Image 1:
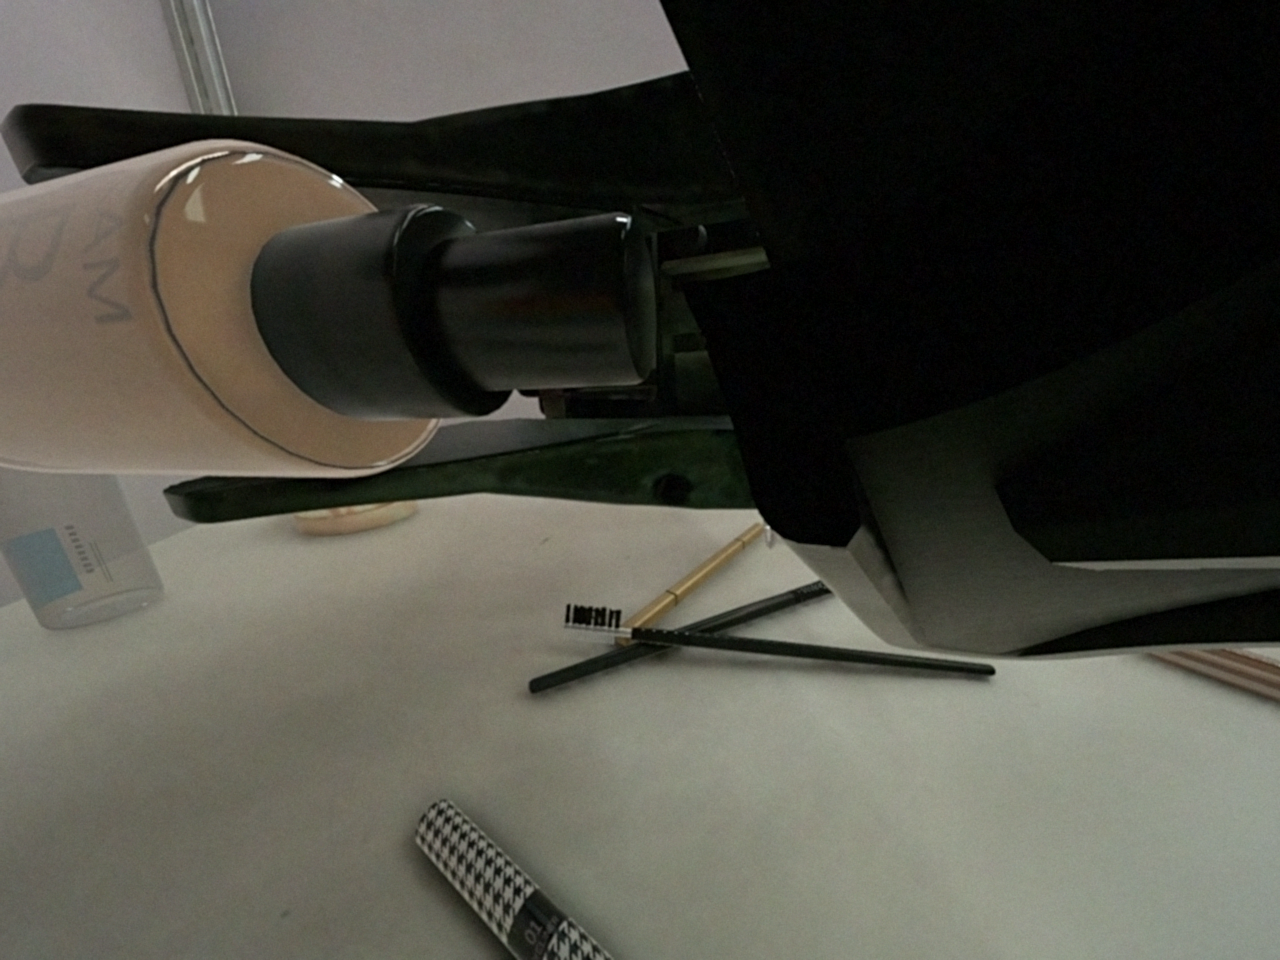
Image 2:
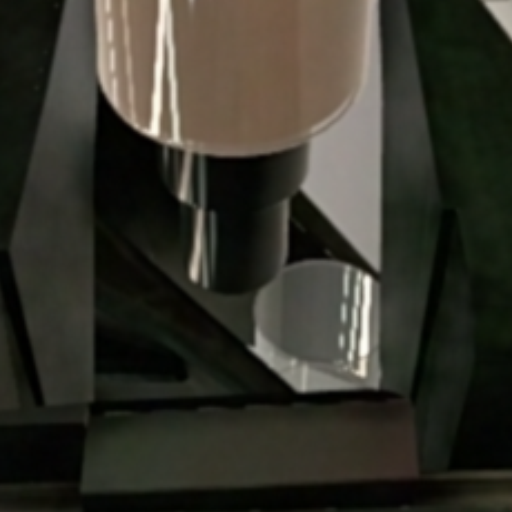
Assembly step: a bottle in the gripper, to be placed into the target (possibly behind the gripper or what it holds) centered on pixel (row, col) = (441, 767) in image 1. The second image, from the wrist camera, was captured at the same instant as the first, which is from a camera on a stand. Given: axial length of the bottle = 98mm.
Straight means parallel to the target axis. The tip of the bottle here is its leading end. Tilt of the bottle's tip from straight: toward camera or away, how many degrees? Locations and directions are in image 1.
Away, 2°

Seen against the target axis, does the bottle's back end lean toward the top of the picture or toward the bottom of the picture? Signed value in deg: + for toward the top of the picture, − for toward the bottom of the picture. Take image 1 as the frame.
+1

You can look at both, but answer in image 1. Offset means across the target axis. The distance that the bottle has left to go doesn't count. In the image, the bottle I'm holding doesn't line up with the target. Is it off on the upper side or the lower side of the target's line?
upper

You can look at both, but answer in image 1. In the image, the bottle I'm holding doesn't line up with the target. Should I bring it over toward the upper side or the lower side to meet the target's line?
lower
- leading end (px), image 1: (644, 304)
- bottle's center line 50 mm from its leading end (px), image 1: (282, 338)
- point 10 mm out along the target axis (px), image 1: (674, 444)
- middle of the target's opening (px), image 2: (323, 310)
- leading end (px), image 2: (234, 261)
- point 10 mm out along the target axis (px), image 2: (327, 269)
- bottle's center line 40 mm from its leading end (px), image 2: (234, 59)
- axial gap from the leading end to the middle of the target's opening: 0.0125 m
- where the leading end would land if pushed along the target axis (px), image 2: (232, 313)
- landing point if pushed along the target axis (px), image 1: (770, 288)

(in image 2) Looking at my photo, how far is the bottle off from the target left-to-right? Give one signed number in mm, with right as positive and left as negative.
-14.8 mm

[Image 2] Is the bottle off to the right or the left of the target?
It's off to the left.

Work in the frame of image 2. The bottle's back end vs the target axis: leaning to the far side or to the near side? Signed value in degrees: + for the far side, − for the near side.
+1
